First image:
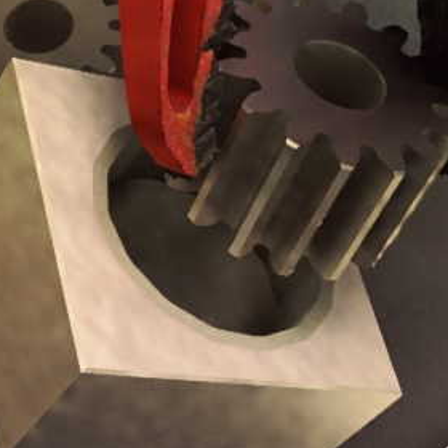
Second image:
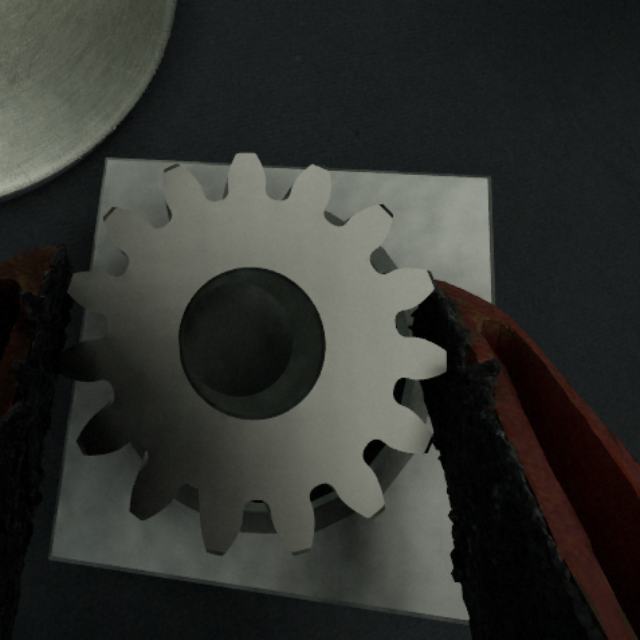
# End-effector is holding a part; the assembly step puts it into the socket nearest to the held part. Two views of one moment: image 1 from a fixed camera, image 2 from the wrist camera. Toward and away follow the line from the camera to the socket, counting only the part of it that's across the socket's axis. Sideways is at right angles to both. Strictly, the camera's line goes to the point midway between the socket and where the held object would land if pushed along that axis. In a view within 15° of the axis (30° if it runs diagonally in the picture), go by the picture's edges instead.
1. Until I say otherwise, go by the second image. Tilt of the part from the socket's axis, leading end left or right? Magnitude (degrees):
left, 9°
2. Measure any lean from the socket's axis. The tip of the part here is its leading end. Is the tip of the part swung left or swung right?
It's swung left.
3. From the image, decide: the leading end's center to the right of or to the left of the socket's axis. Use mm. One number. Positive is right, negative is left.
-3.1
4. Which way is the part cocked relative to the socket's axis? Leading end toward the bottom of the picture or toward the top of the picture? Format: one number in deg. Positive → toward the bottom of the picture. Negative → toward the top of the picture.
-7
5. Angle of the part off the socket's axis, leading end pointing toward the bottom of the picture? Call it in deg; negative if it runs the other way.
-7
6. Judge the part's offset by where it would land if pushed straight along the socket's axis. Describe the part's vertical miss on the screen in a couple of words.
Too far up
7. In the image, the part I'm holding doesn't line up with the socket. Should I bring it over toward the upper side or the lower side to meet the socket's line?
lower
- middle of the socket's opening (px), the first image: (217, 228)
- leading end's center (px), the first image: (279, 184)
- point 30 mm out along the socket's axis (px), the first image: (314, 122)
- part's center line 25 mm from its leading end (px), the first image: (339, 75)
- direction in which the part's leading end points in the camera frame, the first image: [-0.31, 0.63, 0.72]
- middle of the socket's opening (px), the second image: (267, 355)
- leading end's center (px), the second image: (237, 338)
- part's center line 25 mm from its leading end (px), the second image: (251, 341)
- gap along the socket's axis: 14.8 mm
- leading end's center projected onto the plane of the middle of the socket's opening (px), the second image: (247, 348)
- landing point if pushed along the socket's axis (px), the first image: (233, 233)
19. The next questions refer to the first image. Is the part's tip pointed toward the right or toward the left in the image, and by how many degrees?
Toward the right, 11°
